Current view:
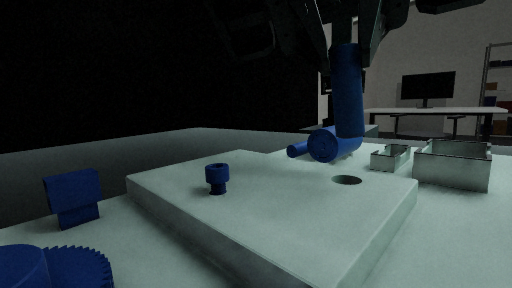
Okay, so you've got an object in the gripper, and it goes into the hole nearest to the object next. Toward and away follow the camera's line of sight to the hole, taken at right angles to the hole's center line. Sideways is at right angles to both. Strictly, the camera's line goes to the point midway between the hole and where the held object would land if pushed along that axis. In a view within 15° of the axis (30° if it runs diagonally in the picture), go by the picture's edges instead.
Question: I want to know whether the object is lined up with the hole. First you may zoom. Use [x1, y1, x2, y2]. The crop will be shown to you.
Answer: [280, 10, 460, 190]
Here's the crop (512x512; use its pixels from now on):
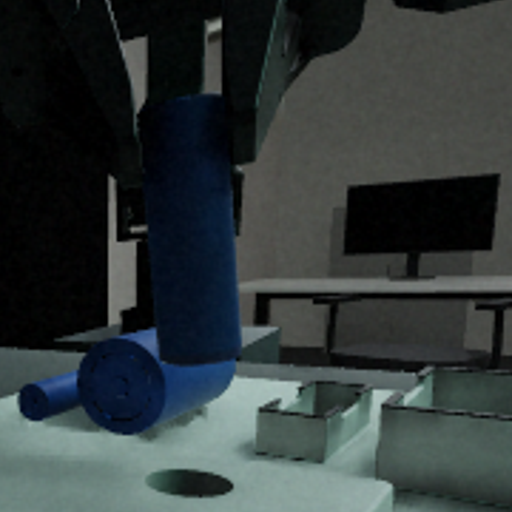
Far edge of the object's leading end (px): x=199, y=349
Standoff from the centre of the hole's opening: 25 mm
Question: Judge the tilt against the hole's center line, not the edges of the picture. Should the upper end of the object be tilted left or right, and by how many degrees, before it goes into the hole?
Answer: Right, 6 degrees
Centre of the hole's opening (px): x=187, y=482
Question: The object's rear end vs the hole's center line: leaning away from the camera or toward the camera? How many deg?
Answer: Toward, 3°
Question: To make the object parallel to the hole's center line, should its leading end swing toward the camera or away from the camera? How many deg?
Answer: Toward, 3°
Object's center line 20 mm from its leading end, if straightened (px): x=203, y=257
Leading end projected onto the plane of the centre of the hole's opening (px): x=196, y=474
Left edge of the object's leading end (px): x=159, y=360
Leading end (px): x=199, y=357
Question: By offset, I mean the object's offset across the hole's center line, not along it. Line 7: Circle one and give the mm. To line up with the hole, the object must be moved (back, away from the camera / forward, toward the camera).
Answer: Forward, toward the camera, 6 mm
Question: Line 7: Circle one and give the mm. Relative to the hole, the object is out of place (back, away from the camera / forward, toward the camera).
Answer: Back, away from the camera, 6 mm
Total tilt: 7°
